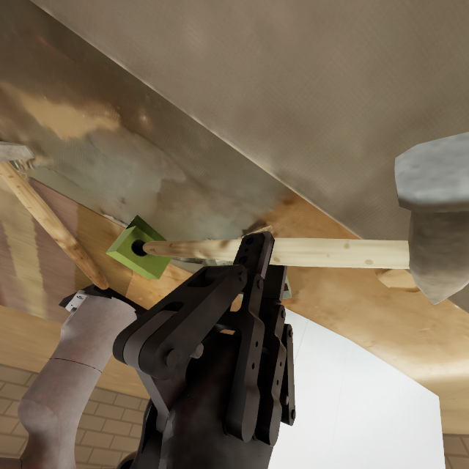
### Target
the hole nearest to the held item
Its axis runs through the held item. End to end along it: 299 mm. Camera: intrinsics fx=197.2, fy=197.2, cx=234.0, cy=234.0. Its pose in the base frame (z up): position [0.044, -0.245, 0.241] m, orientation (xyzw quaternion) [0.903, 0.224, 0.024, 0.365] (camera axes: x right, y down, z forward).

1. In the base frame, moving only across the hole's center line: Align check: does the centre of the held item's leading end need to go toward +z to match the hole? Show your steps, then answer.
Move toward the bottom of the picture ≈ -1.7 mm, along [0.54, -0.56, 0.63]
Move away from the viewer ≈ -6.0 mm, along [0.68, -0.16, -0.72]
z: -1.7 × 0.63 + -6.0 × -0.72 = 3.2 mm
Answer: yes
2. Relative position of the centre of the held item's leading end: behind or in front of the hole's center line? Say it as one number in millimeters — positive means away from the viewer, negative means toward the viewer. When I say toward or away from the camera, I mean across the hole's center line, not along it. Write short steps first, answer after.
Leading end at x=148, y=248, hole at x=140, y=248
Gap along the axis ≈ 9.5 mm
Pushed straight in, it lands at x=144, y=248
Its miss has a component of 4.3 px away from the viewer
Scale that way ≈ 0.71 px/mm
Offset = 4.3 / 0.71 = 6.1 mm
Answer: 6.1
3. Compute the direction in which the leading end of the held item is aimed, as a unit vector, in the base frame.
[-0.55, -0.76, -0.35]
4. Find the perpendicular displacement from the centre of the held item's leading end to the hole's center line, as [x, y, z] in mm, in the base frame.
[-5.0, 1.9, 3.2]
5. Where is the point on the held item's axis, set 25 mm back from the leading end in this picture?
x=157, y=248
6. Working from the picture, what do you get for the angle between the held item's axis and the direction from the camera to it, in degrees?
27°
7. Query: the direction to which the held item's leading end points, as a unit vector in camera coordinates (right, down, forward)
[-0.77, 0.03, 0.64]
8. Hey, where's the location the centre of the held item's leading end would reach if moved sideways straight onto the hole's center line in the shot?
x=143, y=247
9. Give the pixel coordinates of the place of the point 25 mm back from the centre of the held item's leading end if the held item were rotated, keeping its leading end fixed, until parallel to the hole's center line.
x=157, y=246
